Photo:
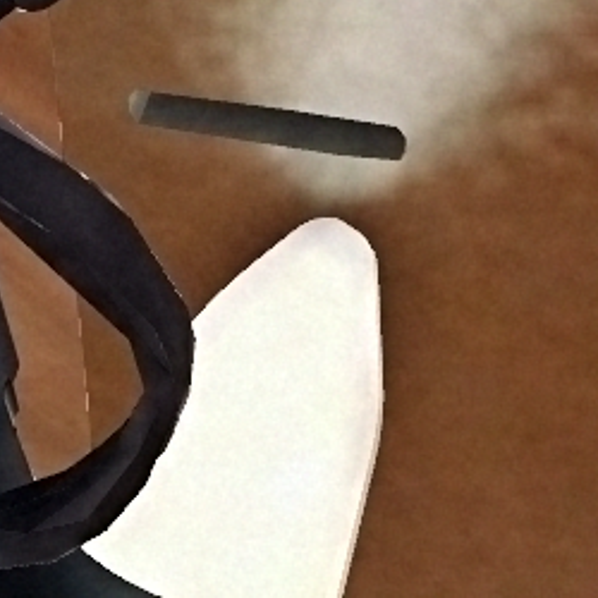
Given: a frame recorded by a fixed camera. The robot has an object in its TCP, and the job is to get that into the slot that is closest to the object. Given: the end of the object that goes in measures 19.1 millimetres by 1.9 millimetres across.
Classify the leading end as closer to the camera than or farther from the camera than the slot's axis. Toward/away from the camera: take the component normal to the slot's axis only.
farther

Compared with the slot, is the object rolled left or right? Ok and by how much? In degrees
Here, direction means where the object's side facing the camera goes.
left, 21.4 degrees

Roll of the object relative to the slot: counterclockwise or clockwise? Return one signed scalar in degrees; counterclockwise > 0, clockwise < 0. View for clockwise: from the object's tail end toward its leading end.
+21.4

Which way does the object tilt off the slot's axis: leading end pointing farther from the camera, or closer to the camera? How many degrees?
farther, 0.1 degrees

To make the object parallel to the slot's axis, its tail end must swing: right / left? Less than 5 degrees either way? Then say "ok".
ok
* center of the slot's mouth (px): [267, 125]
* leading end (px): [328, 220]
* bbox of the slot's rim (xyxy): [128, 90, 406, 160]
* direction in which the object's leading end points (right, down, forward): [0.23, -0.67, 0.71]
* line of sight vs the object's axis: 48.1 degrees
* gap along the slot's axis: 2 mm
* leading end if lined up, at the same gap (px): [260, 142]
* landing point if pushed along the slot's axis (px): [335, 203]
